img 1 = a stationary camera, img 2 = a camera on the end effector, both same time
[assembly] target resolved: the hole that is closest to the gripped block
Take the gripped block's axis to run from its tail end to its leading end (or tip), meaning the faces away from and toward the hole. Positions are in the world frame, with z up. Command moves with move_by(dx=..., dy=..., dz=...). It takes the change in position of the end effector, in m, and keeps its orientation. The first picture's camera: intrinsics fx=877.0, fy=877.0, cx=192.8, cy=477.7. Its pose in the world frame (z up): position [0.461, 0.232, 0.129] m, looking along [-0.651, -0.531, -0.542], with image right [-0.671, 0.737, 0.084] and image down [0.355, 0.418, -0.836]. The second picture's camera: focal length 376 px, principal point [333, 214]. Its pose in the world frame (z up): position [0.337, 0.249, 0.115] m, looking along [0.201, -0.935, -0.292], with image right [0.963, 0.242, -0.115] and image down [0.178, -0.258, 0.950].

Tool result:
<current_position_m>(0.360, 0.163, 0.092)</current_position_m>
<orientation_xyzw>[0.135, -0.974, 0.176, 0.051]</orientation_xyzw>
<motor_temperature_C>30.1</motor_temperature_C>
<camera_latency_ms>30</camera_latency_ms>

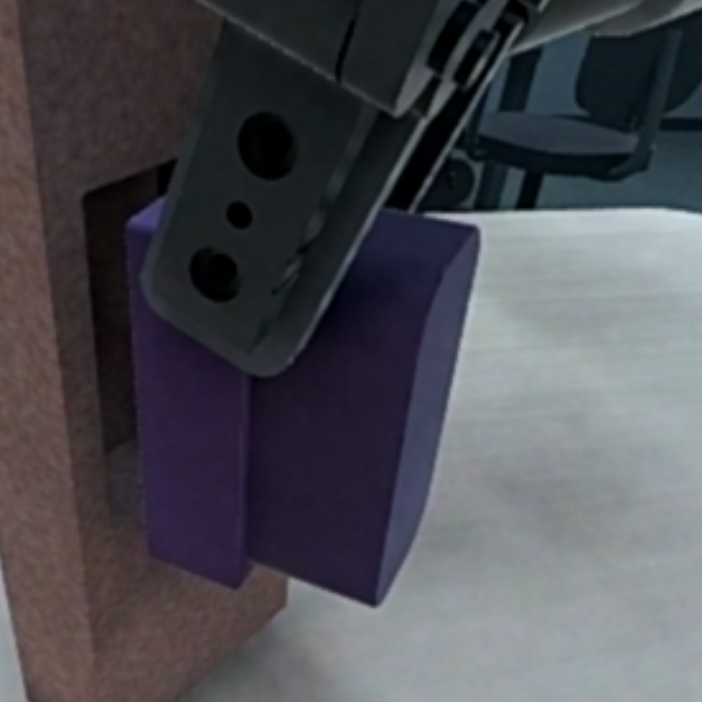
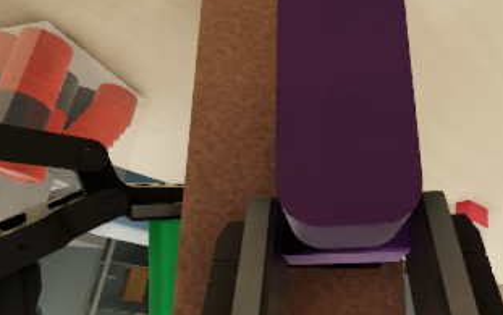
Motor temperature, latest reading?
30.1 C
